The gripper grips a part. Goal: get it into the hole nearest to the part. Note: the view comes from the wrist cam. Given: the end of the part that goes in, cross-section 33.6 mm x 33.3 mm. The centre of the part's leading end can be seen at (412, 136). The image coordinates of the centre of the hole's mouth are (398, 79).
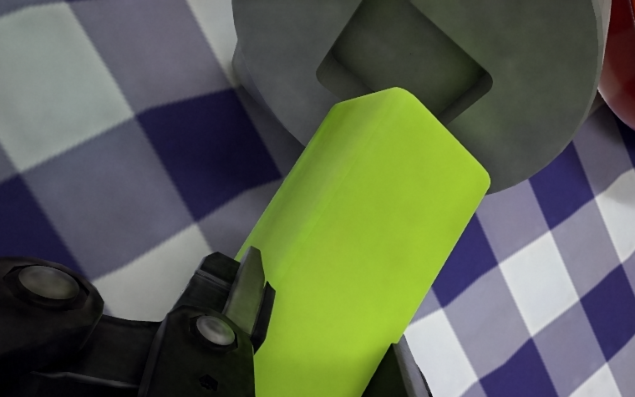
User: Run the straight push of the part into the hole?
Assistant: Not yet. Tilt the part's rear end 7° right and 23° towards the camera, pivoting on its leading end. Twist it 12° counterclockwise, as seen from its rear end. Move the part 0.0092 m left and 0.0025 m towards the camera. Then slide it straight in.
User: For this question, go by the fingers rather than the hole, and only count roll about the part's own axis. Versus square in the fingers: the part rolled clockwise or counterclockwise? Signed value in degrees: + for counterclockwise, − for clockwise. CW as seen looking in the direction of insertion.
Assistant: -13
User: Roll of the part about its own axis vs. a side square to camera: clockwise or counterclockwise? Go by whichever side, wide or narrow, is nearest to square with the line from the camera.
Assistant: Clockwise
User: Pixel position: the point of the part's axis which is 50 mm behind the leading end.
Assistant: (304, 312)
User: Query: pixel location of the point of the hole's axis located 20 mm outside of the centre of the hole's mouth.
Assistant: (371, 134)
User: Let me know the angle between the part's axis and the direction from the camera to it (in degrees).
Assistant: 68°
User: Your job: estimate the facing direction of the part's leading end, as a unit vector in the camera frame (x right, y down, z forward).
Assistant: [0.52, -0.85, 0.09]
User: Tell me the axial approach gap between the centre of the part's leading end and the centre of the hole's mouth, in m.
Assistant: 0.0126 m
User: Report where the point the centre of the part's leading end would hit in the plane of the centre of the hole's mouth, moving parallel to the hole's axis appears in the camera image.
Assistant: (427, 102)
